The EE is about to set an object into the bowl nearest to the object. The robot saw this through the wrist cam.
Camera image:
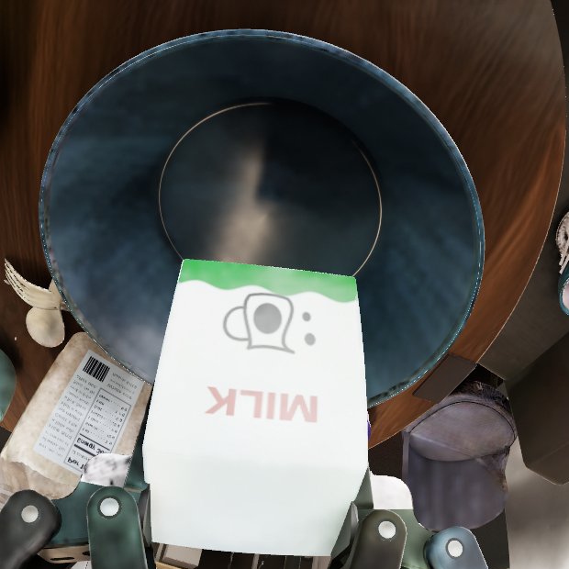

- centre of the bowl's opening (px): (243, 287)
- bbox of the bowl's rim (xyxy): [43, 38, 477, 419]
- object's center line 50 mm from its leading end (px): (250, 461)
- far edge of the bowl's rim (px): (213, 410)
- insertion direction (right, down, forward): [0.20, -0.71, 0.67]
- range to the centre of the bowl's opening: 13.4 cm
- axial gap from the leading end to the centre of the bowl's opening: 12.2 mm
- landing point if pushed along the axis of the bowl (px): (267, 291)
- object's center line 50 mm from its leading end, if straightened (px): (231, 441)

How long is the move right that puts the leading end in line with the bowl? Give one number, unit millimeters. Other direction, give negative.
-8.9

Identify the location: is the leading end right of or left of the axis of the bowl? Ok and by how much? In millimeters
right, 8.9 mm

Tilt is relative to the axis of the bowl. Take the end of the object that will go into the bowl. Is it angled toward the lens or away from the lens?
Toward the lens

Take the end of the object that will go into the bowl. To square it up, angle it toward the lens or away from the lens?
Away from the lens

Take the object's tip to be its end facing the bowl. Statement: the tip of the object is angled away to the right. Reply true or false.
false

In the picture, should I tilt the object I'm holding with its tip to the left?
No

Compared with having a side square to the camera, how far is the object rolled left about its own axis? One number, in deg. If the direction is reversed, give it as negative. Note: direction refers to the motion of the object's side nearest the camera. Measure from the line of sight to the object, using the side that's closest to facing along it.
-3
